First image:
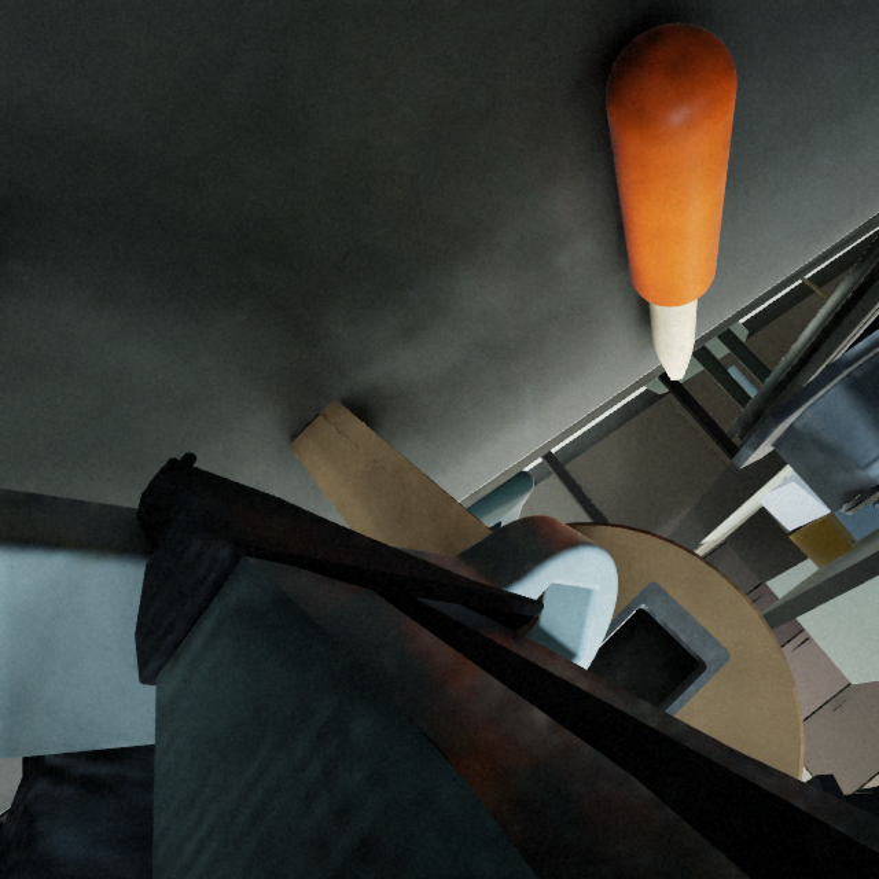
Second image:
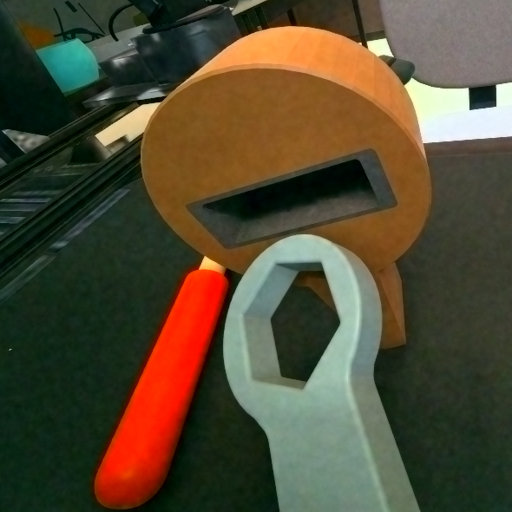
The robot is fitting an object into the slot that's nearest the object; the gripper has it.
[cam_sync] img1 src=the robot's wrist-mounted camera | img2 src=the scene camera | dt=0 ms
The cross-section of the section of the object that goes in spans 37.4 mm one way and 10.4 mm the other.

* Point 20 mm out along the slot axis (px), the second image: (269, 274)
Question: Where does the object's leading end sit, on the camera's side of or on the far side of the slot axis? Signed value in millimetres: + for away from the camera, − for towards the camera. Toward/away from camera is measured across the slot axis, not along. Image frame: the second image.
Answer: 14
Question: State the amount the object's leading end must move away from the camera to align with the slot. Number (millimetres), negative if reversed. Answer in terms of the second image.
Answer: -14
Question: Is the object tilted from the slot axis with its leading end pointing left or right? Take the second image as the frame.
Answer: Left
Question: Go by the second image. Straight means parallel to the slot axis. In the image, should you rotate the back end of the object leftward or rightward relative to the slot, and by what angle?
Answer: Leftward, 26°
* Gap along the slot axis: 3 mm
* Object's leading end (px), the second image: (281, 251)
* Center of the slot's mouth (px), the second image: (290, 205)
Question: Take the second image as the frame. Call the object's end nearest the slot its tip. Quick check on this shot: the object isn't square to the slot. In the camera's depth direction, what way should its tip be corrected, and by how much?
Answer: Away from the camera, 2°
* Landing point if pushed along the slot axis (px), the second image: (283, 242)
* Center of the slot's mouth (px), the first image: (590, 719)
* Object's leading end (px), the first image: (575, 636)
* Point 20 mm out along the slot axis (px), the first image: (585, 731)
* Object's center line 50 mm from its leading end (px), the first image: (383, 633)
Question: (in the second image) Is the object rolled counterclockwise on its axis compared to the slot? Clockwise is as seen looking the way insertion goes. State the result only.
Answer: Yes
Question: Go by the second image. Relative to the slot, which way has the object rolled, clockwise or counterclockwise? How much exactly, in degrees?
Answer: Counterclockwise, 13 degrees
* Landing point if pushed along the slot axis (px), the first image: (576, 636)
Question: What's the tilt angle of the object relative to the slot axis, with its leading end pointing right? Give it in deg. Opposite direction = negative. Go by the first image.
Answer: 26
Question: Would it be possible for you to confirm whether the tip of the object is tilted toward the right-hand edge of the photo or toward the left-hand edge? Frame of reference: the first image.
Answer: It is tilted toward the right-hand edge.
